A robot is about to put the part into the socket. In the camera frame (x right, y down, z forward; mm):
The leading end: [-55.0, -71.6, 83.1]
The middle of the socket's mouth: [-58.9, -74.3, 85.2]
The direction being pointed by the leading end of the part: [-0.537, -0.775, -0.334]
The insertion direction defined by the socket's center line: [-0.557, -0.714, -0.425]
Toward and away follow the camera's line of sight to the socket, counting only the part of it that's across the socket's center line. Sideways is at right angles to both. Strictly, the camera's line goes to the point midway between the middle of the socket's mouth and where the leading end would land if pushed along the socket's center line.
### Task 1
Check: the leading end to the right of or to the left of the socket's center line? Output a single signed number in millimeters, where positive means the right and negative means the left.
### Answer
1.4

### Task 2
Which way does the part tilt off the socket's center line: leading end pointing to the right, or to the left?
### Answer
Right

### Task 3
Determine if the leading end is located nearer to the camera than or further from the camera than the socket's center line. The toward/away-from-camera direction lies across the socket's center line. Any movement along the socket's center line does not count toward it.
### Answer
Nearer

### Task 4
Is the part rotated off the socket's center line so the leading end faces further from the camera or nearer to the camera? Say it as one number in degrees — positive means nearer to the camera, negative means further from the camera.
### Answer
-5.6
